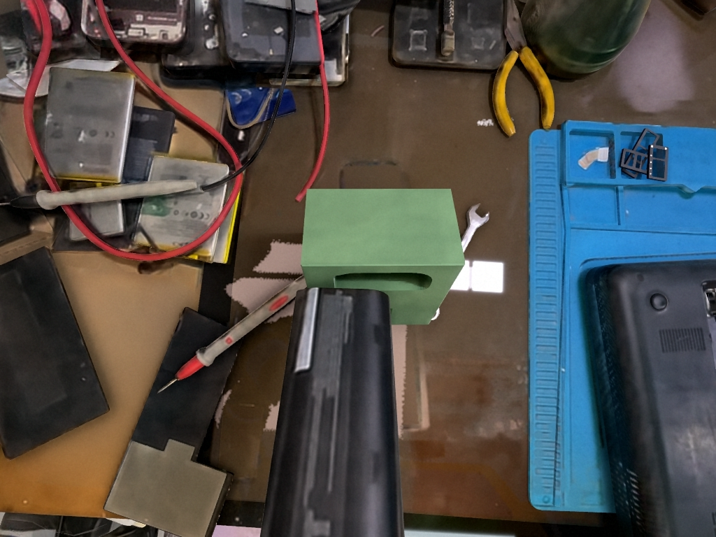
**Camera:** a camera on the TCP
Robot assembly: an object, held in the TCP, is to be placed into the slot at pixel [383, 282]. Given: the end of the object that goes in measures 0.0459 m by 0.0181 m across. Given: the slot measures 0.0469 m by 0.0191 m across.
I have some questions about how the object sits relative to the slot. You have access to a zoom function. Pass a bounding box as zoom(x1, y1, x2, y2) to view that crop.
zoom(160, 127, 570, 537)
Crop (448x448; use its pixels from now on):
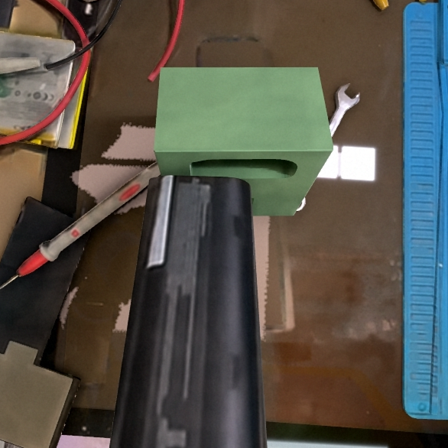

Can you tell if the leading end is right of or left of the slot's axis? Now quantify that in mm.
left, 19.3 mm

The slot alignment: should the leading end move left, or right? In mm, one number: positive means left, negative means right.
-19.3

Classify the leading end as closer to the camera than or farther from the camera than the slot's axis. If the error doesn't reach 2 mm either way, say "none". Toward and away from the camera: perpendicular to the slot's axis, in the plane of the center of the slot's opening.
farther

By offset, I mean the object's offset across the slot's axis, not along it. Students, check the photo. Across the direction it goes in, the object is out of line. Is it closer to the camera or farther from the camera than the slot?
Farther

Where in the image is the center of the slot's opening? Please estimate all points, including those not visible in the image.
(243, 169)

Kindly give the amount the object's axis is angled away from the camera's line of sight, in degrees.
57.0°

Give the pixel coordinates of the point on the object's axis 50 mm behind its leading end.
(196, 300)

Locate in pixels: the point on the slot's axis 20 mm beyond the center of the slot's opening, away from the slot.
(246, 213)

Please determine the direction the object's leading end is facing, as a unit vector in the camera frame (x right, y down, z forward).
[0.01, -0.79, 0.62]

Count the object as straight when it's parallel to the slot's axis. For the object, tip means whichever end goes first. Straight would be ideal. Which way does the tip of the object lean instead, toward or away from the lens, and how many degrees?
Away from the lens, 9.4°

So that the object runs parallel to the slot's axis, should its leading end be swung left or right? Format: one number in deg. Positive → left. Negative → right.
1.0

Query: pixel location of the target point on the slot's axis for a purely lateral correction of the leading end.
(244, 176)

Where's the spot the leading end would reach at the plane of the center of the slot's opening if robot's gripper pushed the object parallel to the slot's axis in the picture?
(200, 179)

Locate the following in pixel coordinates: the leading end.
(200, 186)

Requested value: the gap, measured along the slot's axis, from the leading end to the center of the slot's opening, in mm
3.5 mm
